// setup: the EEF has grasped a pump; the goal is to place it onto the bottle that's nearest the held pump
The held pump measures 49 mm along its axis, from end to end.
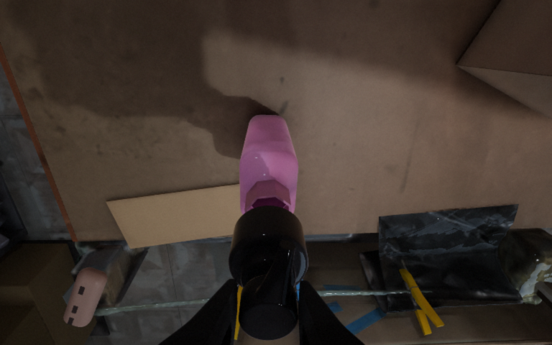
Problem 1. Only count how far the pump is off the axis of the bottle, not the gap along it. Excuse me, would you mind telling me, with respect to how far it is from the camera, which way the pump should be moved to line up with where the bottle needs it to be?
Farther from the camera
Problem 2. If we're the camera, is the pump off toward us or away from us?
toward us
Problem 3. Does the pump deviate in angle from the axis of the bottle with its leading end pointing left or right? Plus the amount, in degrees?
1° right
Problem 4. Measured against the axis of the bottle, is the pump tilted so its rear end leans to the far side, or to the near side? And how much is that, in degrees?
1° to the near side
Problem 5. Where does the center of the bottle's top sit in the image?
(268, 215)
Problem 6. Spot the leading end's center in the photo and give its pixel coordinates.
(268, 235)
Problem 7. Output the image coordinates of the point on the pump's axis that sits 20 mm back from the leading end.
(268, 263)
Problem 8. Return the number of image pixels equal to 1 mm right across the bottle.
1.7
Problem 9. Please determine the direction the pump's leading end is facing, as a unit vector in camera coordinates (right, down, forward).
[-0.02, -0.42, 0.91]
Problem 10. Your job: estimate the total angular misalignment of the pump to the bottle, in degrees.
2
